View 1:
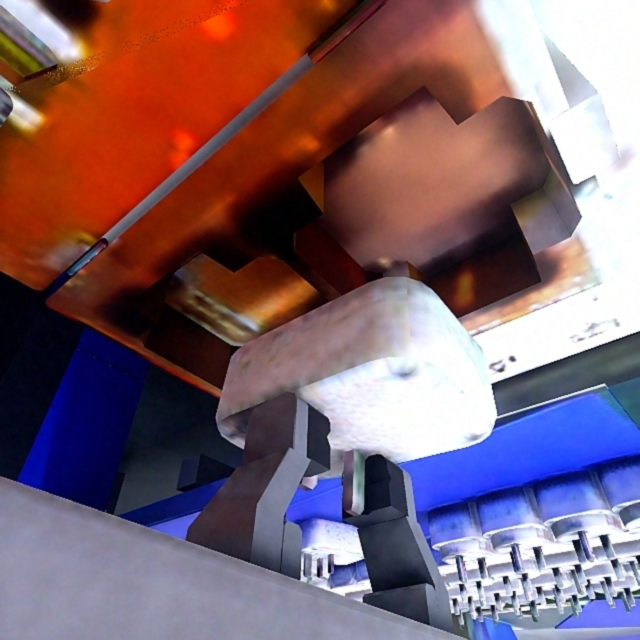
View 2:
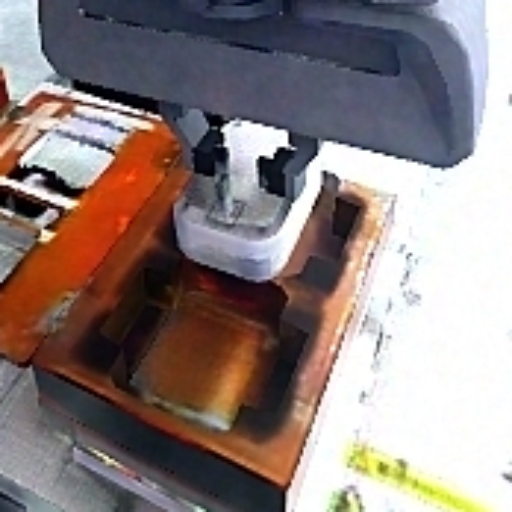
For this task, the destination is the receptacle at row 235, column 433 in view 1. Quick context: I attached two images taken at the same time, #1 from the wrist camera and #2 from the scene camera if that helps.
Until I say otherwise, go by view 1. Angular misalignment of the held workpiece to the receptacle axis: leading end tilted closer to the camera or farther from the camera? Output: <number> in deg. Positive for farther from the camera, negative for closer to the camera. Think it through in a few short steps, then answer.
If it were straight, the held workpiece would be seen about 54° from end-on
It's seen about 53° from end-on
Its tail end leans 54 - 53 = 1° closer to the camera, so its leading end points farther from the camera
So: 1
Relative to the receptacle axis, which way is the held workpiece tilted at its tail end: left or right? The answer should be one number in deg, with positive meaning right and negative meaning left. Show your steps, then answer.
Leading end at [351, 354]
50 mm back along its center line: [346, 501]
If it were straight, that would be at [359, 501]
The difference has a component of 12.5 px left
At about 3.62 px/mm, that's 12.5 / 3.62 = 3.5 mm
Its tail end leans asin(3.5 / 50) = 4° that way, so its leading end points right
So: -4
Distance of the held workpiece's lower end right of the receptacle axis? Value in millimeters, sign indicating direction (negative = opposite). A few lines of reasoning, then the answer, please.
Leading end at [351, 354], receptacle at [433, 235]
Gap along the axis ≈ 31.4 mm
Pushed straight in, it lands at [348, 289]
Its miss has a component of 91.0 px left
Scale that way ≈ 2.75 px/mm
Offset = 91.0 / 2.75 = 33.1 mm
So: -33.1
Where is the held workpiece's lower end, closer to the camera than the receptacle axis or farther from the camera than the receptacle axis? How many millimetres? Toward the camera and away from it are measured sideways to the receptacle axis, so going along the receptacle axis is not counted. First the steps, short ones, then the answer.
View 1: leading end at [351, 354], receptacle at [433, 235]
View 2: leading end at [252, 215], receptacle at [272, 207]
Let g be the gap along the axis, d the offset away from view 1's camera, and s the offset to the right in view 1
s ≈ -33.1 mm
In view 1 it looks 31.6 mm out along the axis: 0.65 g + 0.75 d + 0.12 s = 31.6
In view 2 it looks -4.7 mm out along the axis: 0.7 g - 0.51 d + 0.5 s = -4.7
Solving: g = 31.6 mm, d = 20.1 mm
So: 20.1 mm farther
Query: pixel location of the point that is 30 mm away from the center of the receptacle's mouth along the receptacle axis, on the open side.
[449, 298]
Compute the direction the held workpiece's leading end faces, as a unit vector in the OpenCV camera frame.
[0.08, -0.75, 0.65]
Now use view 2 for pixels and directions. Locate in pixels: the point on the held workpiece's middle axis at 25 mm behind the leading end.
[249, 180]
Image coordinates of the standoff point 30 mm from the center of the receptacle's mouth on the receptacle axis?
[273, 168]
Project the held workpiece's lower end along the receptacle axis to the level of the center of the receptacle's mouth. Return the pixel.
[251, 257]
